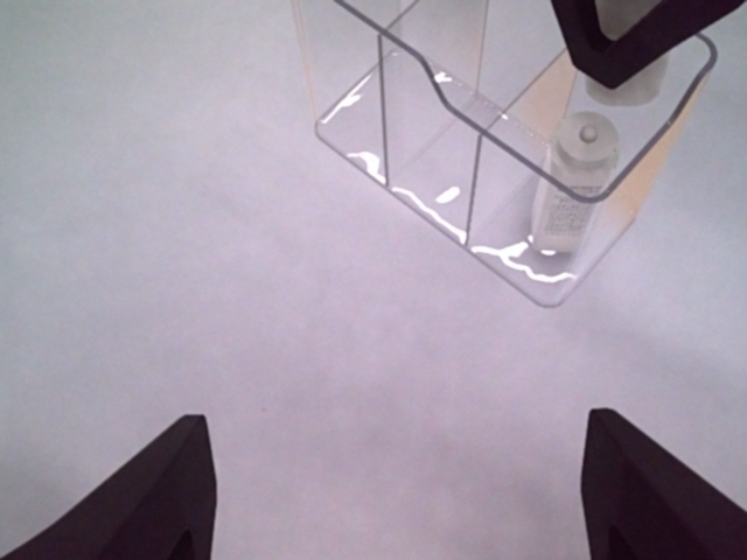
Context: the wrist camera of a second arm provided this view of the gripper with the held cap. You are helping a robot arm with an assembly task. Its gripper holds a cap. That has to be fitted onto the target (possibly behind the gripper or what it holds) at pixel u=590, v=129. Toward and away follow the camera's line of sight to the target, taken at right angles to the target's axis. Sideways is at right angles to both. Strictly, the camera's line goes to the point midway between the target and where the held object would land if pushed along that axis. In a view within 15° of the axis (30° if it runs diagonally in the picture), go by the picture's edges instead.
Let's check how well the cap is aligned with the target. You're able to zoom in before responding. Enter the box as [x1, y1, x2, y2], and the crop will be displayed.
[540, 20, 710, 190]
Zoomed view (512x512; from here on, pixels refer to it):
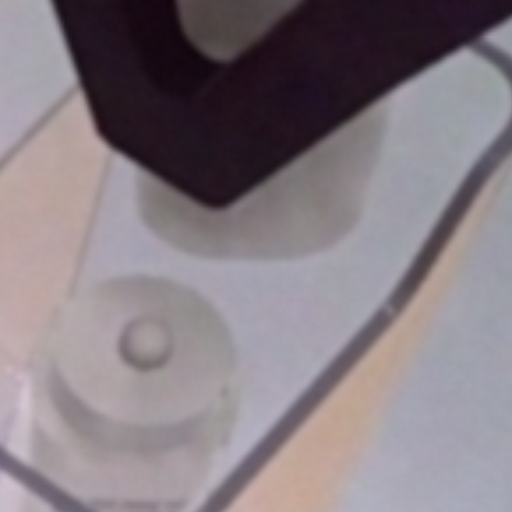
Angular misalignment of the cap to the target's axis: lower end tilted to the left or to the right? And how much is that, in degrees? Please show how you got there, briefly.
Lower end at (247, 172)
20 mm back along its center line: (277, 26)
If it were straight, that would be at (295, 39)
The difference has a component of 21.7 px to the left
At about 11.07 px/mm, that's 21.7 / 11.07 = 2.0 mm
Its top leans asin(2.0 / 20) = 6° that way, so its lower end points to the right
=> right, 6 deg
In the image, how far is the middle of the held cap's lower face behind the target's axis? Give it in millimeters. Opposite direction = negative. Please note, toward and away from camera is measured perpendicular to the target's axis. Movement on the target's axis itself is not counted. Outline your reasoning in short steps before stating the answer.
Lower end at (247, 172), target at (151, 328)
Gap along the axis ≈ 21.6 mm
Pushed straight on, it lands at (203, 295)
Its miss has a component of 46.1 px away from the viewer
Scale that way ≈ 7.88 px/mm
Offset = 46.1 / 7.88 = 5.9 mm
=> 5.9
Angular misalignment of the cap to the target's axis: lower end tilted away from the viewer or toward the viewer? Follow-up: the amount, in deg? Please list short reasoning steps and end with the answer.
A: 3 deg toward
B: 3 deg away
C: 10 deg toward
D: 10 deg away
If it were straight, the cap would be seen about 39° from end-on
It's seen about 42° from end-on
Its top leans 42 - 39 = 3° away from the viewer, so its lower end points toward the viewer
=> A
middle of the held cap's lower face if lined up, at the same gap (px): (192, 206)
